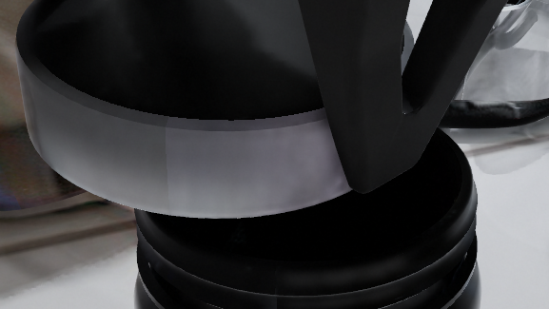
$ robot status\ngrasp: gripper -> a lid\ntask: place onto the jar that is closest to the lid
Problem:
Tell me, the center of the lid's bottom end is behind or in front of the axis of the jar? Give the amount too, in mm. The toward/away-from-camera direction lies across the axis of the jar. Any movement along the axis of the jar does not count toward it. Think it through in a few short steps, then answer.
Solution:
Bottom at [226, 108], jar at [310, 169]
Gap along the axis ≈ 6.6 mm
Pushed straight on, it lands at [228, 140]
Its miss has a component of 32.4 px away from the viewer
Scale that way ≈ 2.91 px/mm
Offset = 32.4 / 2.91 = 11.1 mm
=> 11.1 mm behind

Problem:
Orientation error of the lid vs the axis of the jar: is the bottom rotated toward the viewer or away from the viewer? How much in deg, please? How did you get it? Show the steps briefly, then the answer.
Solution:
If it were straight, the lid would be seen about 61° from end-on
It's seen about 58° from end-on
Its rear end leans 61 - 58 = 3° toward the viewer, so its bottom points away from the viewer
=> 3° away

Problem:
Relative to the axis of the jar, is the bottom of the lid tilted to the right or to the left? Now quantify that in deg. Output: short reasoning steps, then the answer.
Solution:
Bottom at [226, 108]
10 mm back along its center line: [225, 59]
If it were straight, that would be at [222, 57]
The difference has a component of 2.9 px to the right
At about 5.97 px/mm, that's 2.9 / 5.97 = 0.5 mm
Its rear end leans asin(0.5 / 10) = 3° that way, so its bottom points to the left
=> 3° left
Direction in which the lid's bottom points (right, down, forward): [-0.14, 0.81, 0.57]
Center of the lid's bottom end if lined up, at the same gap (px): [309, 136]
